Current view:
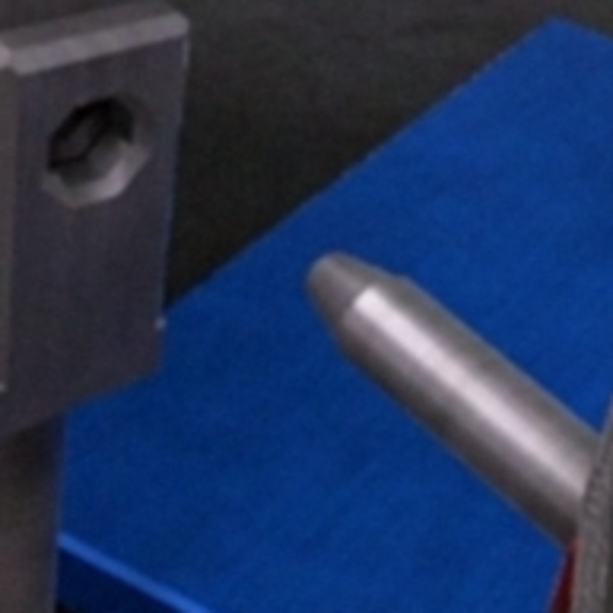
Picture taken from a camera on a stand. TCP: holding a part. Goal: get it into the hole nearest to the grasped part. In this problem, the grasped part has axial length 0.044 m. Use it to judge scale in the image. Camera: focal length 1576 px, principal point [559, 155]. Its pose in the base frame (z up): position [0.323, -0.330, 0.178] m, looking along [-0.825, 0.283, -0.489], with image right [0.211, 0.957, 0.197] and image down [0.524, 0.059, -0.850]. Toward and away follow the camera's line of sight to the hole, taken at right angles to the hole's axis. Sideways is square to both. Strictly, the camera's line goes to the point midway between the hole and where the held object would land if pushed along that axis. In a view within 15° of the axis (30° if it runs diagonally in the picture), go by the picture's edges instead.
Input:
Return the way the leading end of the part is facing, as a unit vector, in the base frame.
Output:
[-0.82, -0.56, 0.04]

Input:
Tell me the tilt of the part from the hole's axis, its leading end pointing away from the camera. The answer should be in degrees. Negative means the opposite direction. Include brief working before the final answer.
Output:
If it were straight, the part would be seen about 55° from end-on
It's seen about 56° from end-on
Its tail end leans 56 - 55 = 1° away from the camera, so its leading end points towards the camera
Answer: -1

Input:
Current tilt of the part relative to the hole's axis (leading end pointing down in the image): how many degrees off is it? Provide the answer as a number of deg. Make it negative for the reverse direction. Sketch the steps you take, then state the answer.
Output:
Leading end at [322, 272]
10 mm back along its center line: [452, 382]
If it were straight, that would be at [453, 380]
The difference has a component of 1.4 px down in the image
At about 20.84 px/mm, that's 1.4 / 20.84 = 0.1 mm
Its tail end leans asin(0.1 / 10) = 1° that way, so its leading end points up in the image
Answer: -1

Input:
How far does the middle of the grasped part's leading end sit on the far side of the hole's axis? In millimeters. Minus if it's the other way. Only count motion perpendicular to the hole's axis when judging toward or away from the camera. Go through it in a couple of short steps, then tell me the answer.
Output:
Leading end at [322, 272], hole at [98, 148]
Gap along the axis ≈ 15.2 mm
Pushed straight in, it lands at [152, 130]
Its miss has a component of 27.4 px away from the camera
Scale that way ≈ 12.48 px/mm
Offset = 27.4 / 12.48 = 2.2 mm
Answer: 2.2

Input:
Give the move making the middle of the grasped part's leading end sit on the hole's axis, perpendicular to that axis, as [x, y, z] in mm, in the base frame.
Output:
[1.9, -2.9, -0.2]

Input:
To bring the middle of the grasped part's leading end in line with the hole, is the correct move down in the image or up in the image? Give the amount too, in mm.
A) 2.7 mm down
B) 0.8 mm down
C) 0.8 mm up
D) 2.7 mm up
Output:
A

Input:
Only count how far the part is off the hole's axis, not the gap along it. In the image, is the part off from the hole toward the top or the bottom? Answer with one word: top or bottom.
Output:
top

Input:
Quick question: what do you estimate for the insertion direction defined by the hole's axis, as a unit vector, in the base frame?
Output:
[-0.83, -0.56, 0.03]
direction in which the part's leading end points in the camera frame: [-0.71, -0.50, 0.50]
